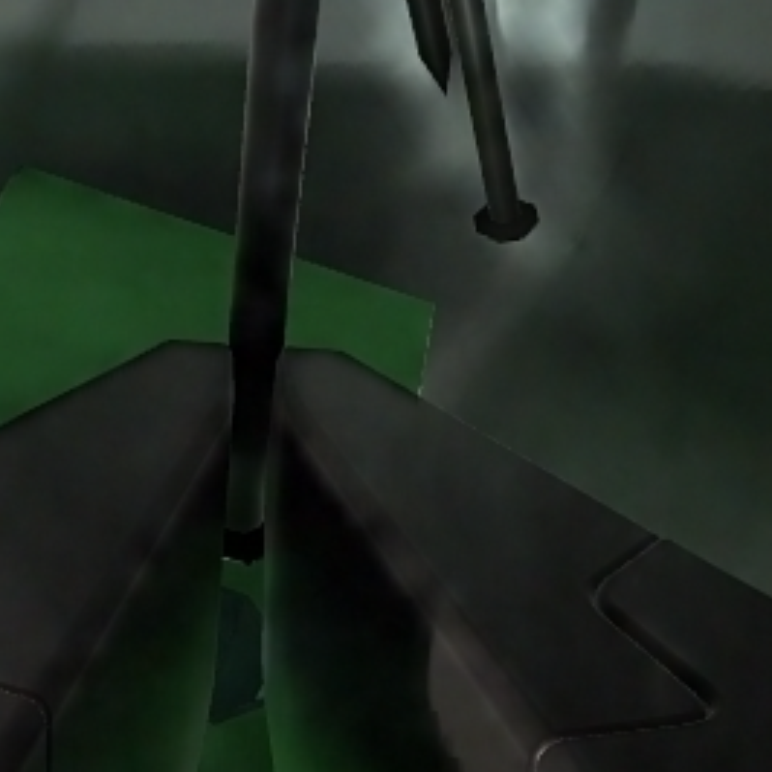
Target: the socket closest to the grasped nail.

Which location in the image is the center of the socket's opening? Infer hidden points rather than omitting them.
(199, 645)
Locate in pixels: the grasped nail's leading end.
(239, 525)
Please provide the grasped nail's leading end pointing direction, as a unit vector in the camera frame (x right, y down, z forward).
[0.00, 0.73, 0.68]
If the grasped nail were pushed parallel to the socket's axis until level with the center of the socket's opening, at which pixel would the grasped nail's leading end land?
(196, 644)
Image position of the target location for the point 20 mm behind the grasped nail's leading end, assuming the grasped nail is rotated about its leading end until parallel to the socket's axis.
(323, 294)
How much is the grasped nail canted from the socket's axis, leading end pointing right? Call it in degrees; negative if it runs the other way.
8
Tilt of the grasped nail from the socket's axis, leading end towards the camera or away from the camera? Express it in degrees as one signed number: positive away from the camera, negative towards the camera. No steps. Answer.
13
